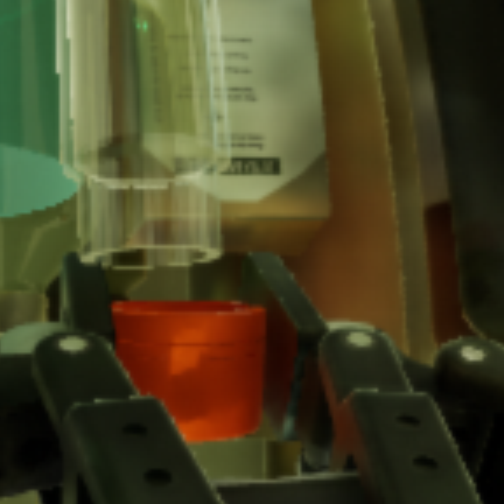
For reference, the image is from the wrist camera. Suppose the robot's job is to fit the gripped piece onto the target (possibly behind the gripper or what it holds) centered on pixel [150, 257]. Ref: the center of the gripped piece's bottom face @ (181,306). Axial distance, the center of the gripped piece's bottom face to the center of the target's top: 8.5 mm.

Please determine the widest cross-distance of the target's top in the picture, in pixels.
142 px
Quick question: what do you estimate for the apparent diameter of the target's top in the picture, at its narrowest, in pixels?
22 px
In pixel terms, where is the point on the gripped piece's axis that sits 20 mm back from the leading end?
(179,411)
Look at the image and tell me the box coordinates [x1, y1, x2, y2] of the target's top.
[79, 245, 221, 268]
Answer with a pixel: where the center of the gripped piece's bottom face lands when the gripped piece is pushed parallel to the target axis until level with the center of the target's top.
(179,260)
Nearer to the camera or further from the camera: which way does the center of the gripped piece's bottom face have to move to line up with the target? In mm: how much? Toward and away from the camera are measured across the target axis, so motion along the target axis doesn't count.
Unclear from this view: probably between 17.0 mm nearer and 0.0 mm. A closer look or another angle would help.
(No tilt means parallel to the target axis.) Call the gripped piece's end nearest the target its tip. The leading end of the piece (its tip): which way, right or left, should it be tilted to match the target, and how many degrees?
Left, 3°
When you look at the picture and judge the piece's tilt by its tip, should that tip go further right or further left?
The tip should go further left.
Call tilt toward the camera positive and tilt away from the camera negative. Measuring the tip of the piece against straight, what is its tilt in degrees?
+10°
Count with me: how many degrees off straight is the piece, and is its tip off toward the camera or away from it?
10 degrees, toward the camera.
